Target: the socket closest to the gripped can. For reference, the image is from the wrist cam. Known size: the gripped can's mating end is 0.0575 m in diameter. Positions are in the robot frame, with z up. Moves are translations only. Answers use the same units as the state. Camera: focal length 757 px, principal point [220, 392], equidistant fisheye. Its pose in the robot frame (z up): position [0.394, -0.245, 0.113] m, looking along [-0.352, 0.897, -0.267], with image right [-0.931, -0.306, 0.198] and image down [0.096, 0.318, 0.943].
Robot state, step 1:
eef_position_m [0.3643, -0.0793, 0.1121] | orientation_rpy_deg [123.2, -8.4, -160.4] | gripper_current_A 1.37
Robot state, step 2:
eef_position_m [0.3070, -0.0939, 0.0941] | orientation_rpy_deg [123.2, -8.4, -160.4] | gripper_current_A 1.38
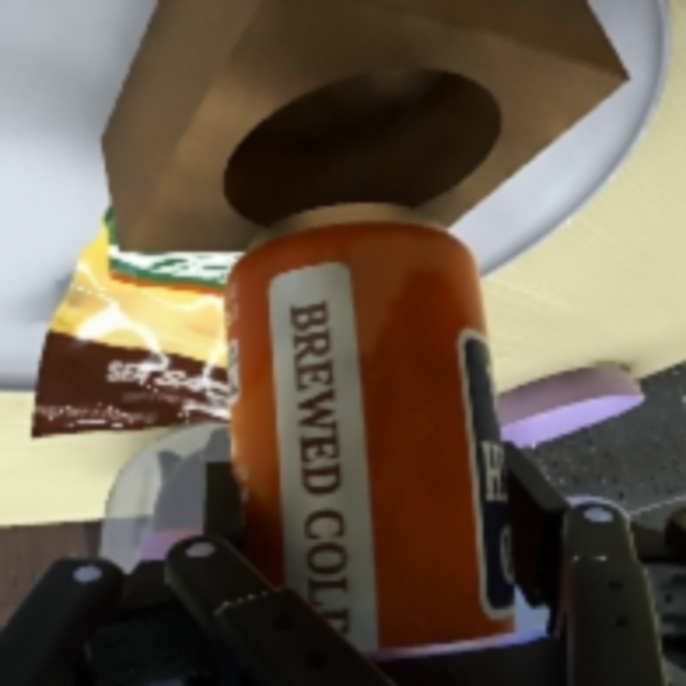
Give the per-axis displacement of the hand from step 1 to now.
[-0.0573, -0.0146, -0.0180]
